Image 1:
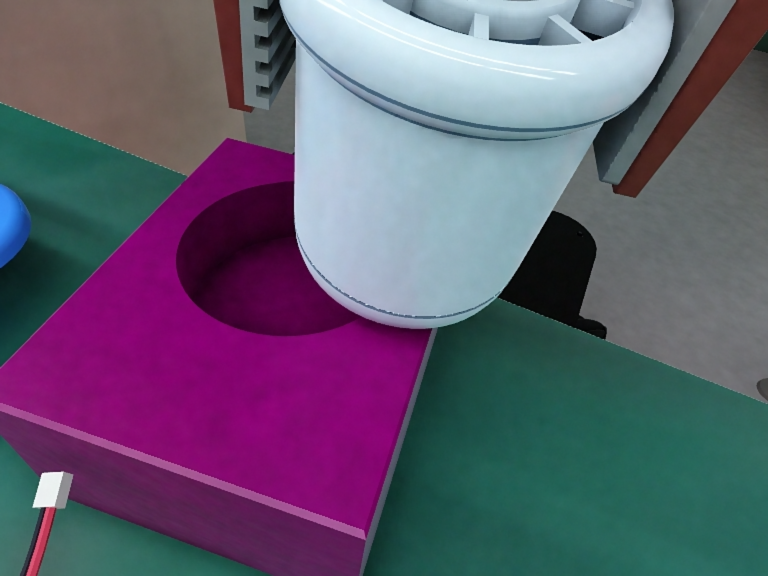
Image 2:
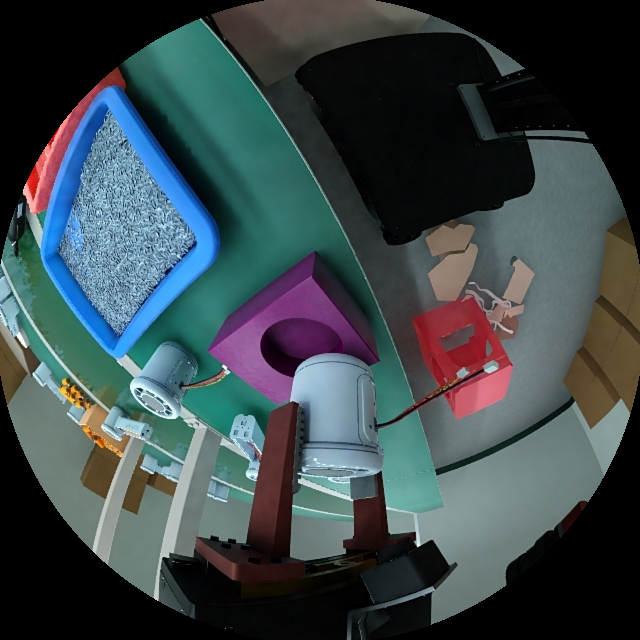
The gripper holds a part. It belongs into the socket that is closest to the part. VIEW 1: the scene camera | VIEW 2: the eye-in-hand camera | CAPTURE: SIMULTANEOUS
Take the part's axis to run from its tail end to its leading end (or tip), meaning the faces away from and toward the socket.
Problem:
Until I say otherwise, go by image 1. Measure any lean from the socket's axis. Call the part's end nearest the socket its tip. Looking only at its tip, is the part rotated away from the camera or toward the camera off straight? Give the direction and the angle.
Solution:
Away from the camera, 8.3°
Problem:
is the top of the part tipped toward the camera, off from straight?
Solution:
yes
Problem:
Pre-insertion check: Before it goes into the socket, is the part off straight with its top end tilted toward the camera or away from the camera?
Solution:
Its top end is tilted 8.3° toward the camera.
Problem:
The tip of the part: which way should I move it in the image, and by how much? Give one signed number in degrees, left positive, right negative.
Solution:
-3.2°
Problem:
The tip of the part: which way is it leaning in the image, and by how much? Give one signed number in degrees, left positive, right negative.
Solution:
3.2°
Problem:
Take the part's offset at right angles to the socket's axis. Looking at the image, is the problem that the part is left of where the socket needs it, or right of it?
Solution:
It's right of it.
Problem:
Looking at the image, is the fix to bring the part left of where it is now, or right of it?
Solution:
The fix is to bring it left.
